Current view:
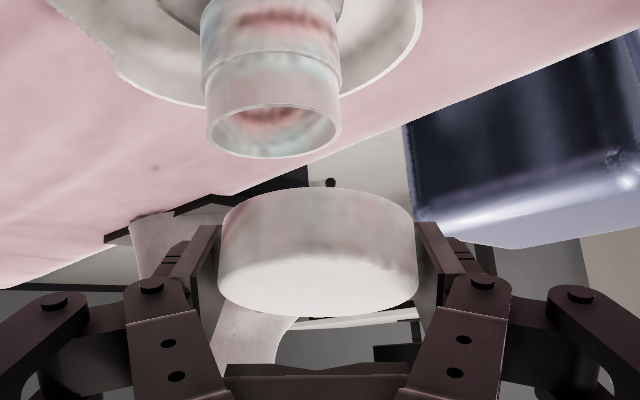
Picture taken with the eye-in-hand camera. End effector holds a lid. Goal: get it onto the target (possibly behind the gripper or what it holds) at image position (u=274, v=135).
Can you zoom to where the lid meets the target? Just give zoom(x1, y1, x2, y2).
zoom(100, 0, 480, 380)
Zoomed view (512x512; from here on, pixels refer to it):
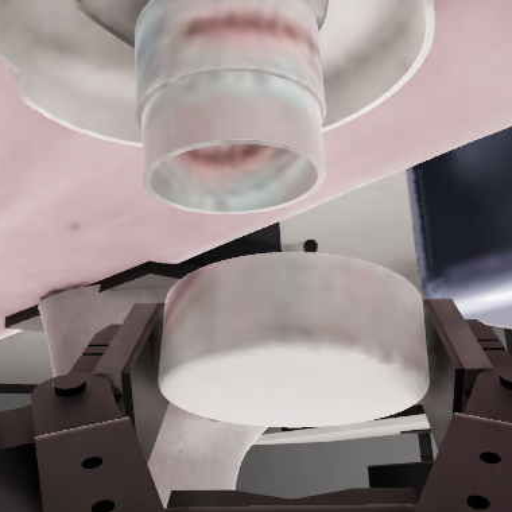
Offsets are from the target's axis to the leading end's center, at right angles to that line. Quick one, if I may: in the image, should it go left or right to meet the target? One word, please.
left
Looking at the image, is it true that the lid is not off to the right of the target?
No
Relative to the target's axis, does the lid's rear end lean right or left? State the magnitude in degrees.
5 degrees left
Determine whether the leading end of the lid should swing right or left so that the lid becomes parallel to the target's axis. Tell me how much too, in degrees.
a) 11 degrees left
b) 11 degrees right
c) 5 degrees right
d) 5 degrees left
d
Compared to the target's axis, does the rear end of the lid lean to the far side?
no
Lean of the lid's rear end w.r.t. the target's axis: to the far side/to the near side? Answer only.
near side
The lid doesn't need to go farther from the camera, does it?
Yes, it does.
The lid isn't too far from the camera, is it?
No, it isn't.
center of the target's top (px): (235, 182)
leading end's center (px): (294, 310)
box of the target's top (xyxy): [144, 140, 325, 214]
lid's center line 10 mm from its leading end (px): (293, 354)
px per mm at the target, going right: 4.0
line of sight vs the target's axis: 67 degrees
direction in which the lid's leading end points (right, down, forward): [0.00, -0.89, 0.45]
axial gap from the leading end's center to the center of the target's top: 37 mm
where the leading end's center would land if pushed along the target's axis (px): (282, 157)
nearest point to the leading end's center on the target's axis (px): (243, 326)
